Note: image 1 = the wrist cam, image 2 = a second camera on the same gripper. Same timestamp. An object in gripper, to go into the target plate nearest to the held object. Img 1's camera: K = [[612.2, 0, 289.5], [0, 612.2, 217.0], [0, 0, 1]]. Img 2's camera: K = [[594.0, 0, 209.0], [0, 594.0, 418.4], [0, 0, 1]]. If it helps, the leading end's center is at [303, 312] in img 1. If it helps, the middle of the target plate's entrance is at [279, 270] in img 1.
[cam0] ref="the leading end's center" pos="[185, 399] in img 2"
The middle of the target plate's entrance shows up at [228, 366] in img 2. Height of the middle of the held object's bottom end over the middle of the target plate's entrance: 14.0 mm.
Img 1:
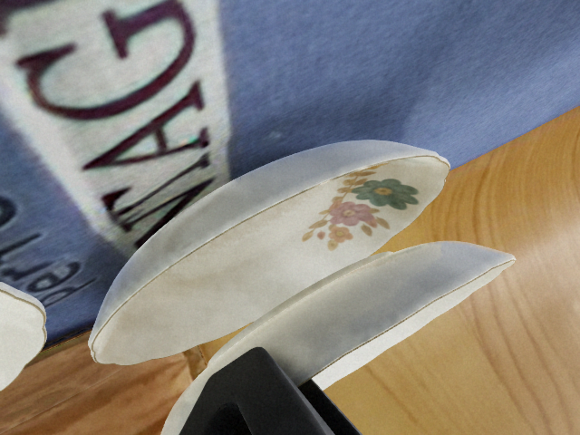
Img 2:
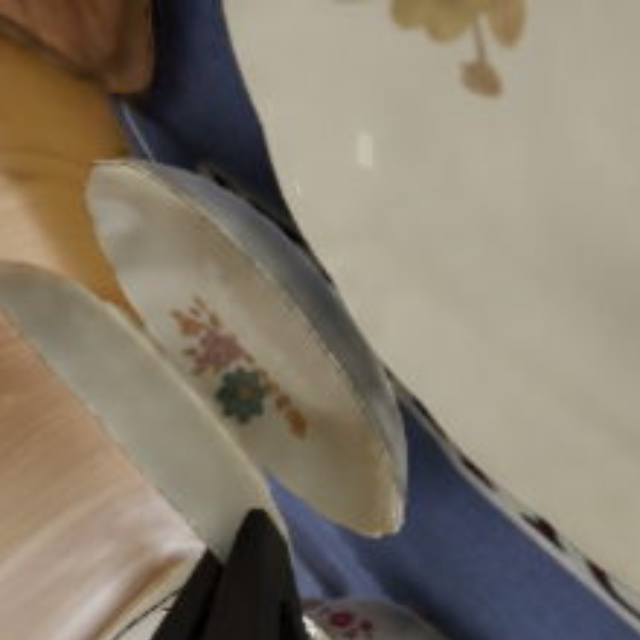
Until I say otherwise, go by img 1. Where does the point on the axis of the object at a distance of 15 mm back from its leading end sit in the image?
[330, 357]
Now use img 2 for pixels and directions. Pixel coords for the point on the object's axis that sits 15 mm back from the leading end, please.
[140, 438]
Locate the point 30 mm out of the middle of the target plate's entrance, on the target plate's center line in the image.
[137, 441]
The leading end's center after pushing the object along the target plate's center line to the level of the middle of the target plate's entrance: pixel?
[227, 365]
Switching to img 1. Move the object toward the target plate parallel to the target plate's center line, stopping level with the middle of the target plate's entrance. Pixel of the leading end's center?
[280, 270]
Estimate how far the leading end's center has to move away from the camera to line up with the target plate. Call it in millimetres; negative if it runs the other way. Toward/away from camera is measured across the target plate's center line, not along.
-0.7
